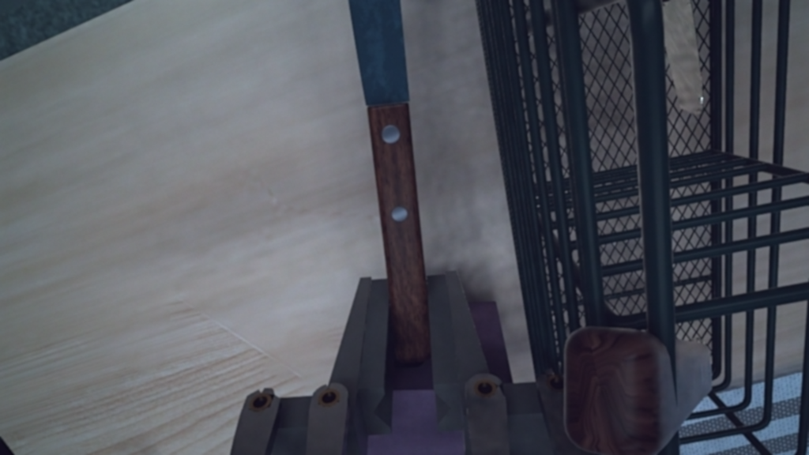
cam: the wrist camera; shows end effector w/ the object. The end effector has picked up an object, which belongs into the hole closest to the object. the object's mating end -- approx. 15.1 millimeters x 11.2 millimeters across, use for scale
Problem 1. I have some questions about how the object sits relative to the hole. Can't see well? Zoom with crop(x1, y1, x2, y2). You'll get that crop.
crop(340, 240, 520, 420)
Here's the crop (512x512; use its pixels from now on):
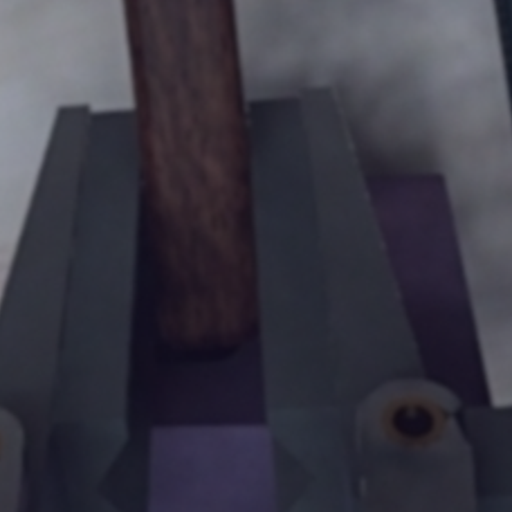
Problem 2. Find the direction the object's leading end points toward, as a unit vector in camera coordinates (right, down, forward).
[0.10, 0.94, 0.34]
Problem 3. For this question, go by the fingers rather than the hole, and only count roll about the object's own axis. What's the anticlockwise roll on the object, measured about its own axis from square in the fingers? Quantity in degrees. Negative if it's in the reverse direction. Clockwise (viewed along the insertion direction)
3
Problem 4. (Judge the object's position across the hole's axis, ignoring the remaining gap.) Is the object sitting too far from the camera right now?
No
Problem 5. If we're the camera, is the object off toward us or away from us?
toward us
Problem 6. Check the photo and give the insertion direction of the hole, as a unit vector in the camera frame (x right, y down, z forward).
[0.09, 0.95, 0.31]
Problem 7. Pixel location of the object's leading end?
[214, 333]
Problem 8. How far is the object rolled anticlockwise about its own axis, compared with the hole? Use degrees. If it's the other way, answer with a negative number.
7
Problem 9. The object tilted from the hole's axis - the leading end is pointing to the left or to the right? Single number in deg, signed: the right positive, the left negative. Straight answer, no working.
1
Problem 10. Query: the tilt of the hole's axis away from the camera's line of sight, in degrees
56°
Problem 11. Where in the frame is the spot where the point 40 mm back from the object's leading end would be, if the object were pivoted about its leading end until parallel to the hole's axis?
[189, 72]
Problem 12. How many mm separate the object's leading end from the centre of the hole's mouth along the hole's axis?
0.9 mm
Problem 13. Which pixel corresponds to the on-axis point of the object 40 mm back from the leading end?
[187, 76]
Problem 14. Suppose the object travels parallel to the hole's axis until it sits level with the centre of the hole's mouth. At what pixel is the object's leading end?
[215, 338]
